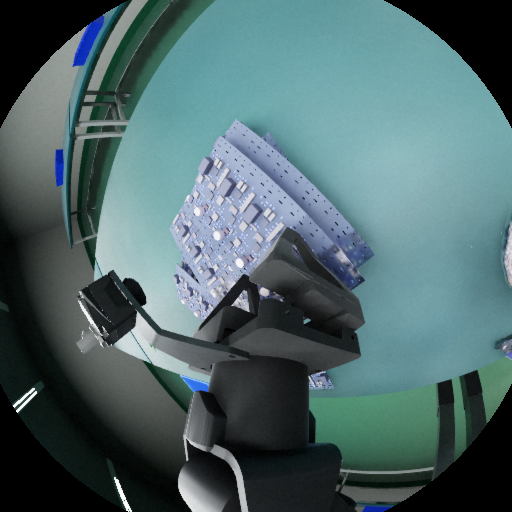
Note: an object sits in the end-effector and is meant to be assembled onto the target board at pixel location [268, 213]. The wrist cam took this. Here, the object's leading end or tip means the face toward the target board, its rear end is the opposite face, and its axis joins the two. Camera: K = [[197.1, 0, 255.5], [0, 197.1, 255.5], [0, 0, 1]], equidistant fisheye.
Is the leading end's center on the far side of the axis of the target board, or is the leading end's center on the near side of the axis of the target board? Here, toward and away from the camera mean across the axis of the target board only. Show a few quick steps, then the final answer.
Leading end at [254, 235], target board at [268, 213]
Gap along the axis ≈ 17.3 mm
Pushed straight on, it lands at [263, 230]
Its miss has a component of 10.8 px to the far side
Scale that way ≈ 0.85 px/mm
Offset = 10.8 / 0.85 = 12.7 mm
So: Far side
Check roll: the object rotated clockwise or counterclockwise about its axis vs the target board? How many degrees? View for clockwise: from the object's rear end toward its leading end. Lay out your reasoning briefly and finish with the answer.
Across its leading end, its midline runs from [200, 175] to [320, 310]
Matched to the target board, that would run from [201, 173] to [318, 311]
So it's rolled about 2° counterclockwise
So: 2° counterclockwise
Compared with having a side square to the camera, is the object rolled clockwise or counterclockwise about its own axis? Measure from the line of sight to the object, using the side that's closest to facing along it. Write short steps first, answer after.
Across its leading end, its midline runs from [200, 175] to [320, 310]
Square to the camera, that would run from [220, 149] to [287, 320]
So it's rolled about 25° counterclockwise
So: Counterclockwise
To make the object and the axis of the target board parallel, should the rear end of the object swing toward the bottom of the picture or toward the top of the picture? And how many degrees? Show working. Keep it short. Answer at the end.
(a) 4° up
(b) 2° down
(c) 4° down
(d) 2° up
Leading end at [254, 235]
10 mm back along its center line: [248, 237]
If it were straight, that would be at [248, 237]
The difference has a component of 0.4 px toward the top of the picture
At about 1.1 px/mm, that's 0.4 / 1.1 = 0.4 mm
Its rear end leans asin(0.4 / 10) = 2° that way, so its leading end points toward the bottom of the picture
So: b
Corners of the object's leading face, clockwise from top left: [221, 135], [365, 280], [285, 330], [184, 209]
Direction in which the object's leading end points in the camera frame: [0.54, -0.30, 0.79]
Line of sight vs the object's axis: 36°
